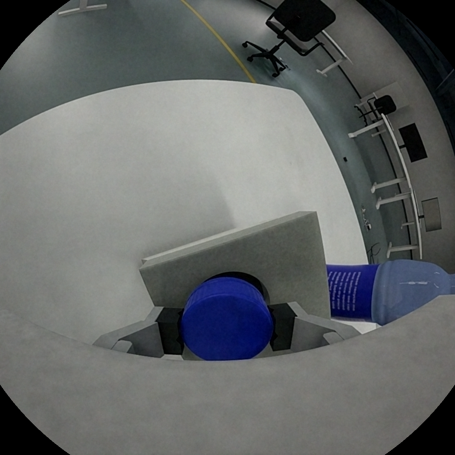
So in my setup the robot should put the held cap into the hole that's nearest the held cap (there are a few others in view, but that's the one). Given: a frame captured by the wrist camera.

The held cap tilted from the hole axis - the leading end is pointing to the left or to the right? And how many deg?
Right, 8°
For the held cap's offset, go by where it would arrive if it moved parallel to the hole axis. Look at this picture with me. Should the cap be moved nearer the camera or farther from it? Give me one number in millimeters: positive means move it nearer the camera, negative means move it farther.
-3 mm
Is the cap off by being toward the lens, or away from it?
Toward the lens, 3 mm.
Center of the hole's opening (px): (230, 310)
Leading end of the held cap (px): (225, 313)
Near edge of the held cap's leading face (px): (212, 278)
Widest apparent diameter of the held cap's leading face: 80 px
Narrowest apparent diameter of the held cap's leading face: 67 px
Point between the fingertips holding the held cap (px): (225, 318)
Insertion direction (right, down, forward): [-0.18, -0.07, 0.98]
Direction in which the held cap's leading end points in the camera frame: [-0.03, -0.08, 1.00]
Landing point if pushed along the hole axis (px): (223, 308)
